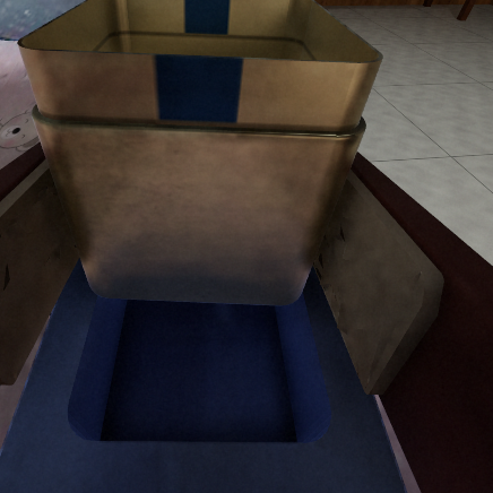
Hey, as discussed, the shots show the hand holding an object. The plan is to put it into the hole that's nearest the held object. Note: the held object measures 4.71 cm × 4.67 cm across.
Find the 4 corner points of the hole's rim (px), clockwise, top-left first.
(115, 229), (288, 232), (339, 443), (58, 440)
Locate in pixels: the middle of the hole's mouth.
(201, 311)
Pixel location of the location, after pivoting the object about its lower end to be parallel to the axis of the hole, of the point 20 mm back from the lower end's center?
(199, 163)
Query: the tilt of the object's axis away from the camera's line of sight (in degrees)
45.0
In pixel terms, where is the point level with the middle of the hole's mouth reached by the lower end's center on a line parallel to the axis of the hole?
(198, 237)
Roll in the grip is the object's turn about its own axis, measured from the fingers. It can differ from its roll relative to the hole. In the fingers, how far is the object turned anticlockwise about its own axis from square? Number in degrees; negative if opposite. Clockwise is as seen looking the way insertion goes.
-0.8
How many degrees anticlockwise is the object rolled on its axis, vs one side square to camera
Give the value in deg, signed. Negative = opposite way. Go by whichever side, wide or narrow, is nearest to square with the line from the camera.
-1.4
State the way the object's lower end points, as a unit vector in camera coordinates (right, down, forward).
[-0.03, 0.76, 0.65]
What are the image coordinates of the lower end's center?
(199, 224)
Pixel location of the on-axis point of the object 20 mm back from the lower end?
(200, 161)
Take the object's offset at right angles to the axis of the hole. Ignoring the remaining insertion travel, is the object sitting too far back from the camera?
Yes.
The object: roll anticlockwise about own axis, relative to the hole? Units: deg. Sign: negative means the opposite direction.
-1.5
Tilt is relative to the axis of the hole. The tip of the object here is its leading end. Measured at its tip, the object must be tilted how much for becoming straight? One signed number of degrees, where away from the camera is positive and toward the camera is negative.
+2.7°
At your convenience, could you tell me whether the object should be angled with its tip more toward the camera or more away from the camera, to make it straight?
Away
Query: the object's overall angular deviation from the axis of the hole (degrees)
2.8
